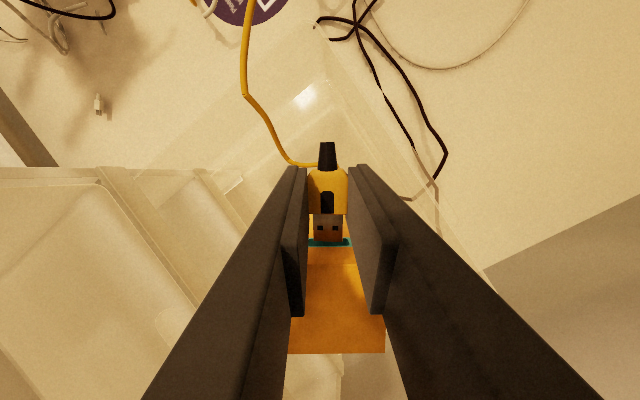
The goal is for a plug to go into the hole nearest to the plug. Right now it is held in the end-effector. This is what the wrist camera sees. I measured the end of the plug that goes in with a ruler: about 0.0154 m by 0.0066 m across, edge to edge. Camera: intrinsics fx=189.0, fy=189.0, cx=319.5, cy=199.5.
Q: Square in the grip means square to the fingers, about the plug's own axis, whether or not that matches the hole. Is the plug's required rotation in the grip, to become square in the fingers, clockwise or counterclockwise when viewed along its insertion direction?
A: Counterclockwise
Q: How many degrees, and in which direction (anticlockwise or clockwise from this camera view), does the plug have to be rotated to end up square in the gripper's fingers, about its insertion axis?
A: 6.3°, anticlockwise
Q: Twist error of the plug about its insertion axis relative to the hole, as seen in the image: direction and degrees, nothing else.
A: clockwise 5.6°
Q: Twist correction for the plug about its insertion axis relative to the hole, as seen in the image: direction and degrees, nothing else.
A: counterclockwise 5.6°
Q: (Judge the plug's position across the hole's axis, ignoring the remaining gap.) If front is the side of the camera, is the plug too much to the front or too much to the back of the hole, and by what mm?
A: Too much to the front, 3.4 mm.
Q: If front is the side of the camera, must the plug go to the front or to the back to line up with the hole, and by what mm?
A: To the back, 3.4 mm.
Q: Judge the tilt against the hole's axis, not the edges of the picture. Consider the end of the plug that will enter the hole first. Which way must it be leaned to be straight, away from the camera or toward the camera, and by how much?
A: Toward the camera, 9.5°
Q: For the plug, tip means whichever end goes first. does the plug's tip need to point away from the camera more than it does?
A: no
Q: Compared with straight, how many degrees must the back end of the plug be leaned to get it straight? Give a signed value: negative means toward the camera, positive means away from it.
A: +9.5°
